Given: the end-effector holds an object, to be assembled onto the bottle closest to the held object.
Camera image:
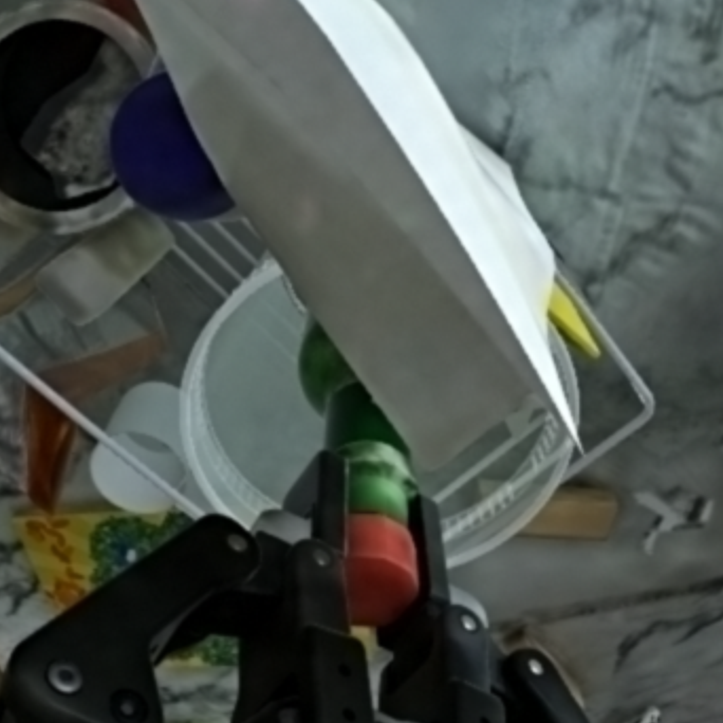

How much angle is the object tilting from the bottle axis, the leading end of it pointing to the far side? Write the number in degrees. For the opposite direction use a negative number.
0

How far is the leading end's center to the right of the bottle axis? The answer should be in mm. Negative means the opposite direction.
-0.3

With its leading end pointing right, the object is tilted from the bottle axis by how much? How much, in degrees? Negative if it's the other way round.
0

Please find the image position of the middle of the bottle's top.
(365, 543)

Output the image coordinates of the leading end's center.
(364, 550)

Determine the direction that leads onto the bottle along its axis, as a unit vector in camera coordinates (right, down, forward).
[-0.06, -0.61, 0.79]

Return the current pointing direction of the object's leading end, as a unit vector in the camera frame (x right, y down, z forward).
[-0.07, -0.61, 0.79]

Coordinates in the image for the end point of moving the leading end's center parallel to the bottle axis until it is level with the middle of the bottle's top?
(364, 538)

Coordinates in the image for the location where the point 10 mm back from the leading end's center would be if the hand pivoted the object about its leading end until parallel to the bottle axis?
(364, 579)

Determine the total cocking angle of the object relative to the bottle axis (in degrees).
1
